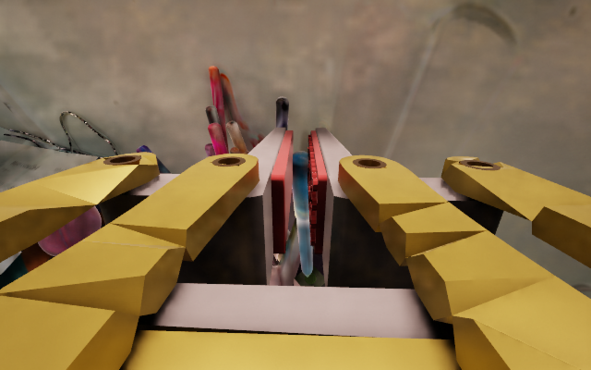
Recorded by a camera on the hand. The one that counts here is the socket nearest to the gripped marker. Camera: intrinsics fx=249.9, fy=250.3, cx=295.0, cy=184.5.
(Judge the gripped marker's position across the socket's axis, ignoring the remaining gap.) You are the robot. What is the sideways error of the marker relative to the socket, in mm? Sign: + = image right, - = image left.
-2.5 mm
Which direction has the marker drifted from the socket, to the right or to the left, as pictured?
It has drifted to the left.
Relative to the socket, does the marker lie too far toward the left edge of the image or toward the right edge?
It lies too far toward the left edge.
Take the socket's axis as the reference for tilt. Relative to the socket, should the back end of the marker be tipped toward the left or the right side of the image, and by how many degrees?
Toward the right side, 4 degrees
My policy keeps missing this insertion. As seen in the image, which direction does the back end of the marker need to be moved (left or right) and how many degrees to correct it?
Right, 4 degrees
